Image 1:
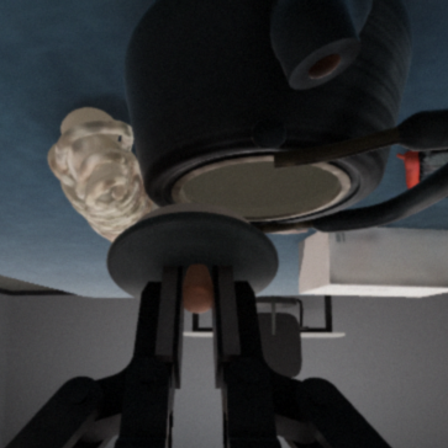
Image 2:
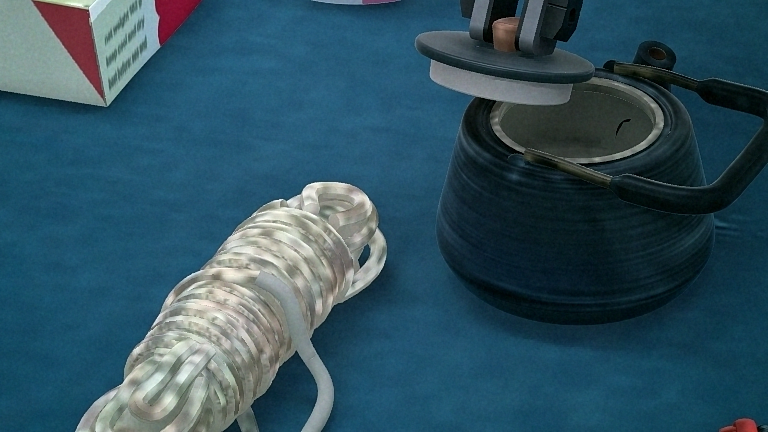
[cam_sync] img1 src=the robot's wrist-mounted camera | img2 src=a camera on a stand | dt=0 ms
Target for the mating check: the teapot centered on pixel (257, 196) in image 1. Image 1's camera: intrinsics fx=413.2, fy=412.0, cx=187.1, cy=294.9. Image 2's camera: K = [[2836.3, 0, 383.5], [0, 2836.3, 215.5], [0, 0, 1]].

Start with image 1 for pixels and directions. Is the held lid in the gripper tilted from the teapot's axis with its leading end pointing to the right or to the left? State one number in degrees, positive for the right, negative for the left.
-2
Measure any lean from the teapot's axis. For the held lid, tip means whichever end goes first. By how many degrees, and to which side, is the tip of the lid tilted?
2° to the left
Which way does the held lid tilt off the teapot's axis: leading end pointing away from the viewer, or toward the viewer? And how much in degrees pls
21° away
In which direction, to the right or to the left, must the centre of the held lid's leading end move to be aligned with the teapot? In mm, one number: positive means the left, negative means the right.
-23.3
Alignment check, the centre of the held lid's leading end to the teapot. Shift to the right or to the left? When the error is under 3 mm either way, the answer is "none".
Right
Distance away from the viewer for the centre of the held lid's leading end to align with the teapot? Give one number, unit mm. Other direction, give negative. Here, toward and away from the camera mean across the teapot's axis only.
-13.2
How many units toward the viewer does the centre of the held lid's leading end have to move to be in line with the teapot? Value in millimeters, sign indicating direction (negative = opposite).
13.2
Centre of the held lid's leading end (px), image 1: (192, 244)
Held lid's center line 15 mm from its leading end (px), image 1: (192, 278)
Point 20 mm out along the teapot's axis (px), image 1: (258, 253)
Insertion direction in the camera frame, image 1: [0.01, -0.99, 0.12]
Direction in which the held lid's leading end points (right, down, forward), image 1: [0.01, -0.88, 0.47]
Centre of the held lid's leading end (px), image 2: (499, 88)
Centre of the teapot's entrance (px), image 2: (576, 117)
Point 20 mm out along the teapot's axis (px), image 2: (578, 66)
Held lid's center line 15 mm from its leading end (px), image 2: (506, 44)
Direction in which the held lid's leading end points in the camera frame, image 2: [-0.16, 0.96, 0.23]
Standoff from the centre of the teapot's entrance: 13.5 mm
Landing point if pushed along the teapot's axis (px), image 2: (499, 122)
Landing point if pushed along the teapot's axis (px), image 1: (193, 209)
